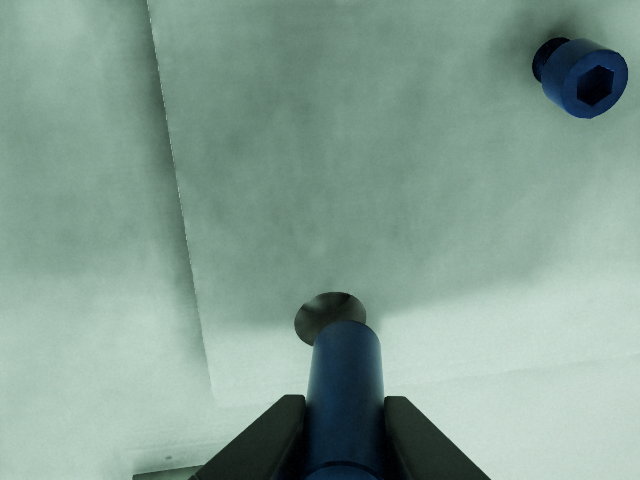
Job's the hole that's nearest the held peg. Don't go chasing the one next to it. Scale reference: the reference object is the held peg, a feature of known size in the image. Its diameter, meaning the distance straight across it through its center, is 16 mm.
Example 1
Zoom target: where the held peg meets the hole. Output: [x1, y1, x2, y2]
[200, 140, 540, 480]
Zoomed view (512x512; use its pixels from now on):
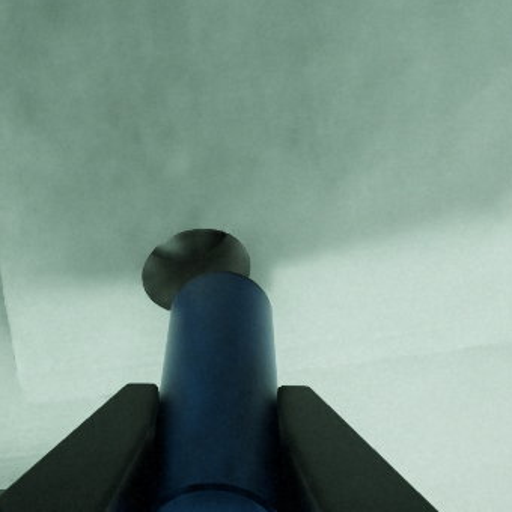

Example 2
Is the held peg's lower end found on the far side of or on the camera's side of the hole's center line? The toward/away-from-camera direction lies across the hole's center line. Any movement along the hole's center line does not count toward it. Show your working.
Leading end at (221, 315), hole at (196, 272)
Gap along the axis ≈ 4.9 mm
Pushed straight in, it lands at (215, 293)
Its miss has a component of 25.3 px away from the camera
Scale that way ≈ 4.69 px/mm
Offset = 25.3 / 4.69 = 5.4 mm
Answer: far side

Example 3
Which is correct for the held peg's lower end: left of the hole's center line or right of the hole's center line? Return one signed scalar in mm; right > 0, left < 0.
2.0

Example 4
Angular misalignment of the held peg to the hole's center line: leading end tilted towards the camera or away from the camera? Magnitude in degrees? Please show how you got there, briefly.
Leading end at (221, 315)
30 mm back along its center line: (217, 434)
If it were straight, that would be at (265, 474)
The difference has a component of 41.5 px towards the camera
At about 5.03 px/mm, that's 41.5 / 5.03 = 8.3 mm
Its rear end leans asin(8.3 / 30) = 16° that way, so its leading end points away from the camera
Answer: away, 16°

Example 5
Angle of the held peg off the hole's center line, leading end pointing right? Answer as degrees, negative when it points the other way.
9

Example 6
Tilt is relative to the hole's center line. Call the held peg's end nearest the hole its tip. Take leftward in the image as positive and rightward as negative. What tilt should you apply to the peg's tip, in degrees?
9°
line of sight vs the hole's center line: 42°
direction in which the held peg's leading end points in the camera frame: [0.06, -0.33, 0.94]
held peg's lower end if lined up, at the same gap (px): (202, 293)
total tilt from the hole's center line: 18°
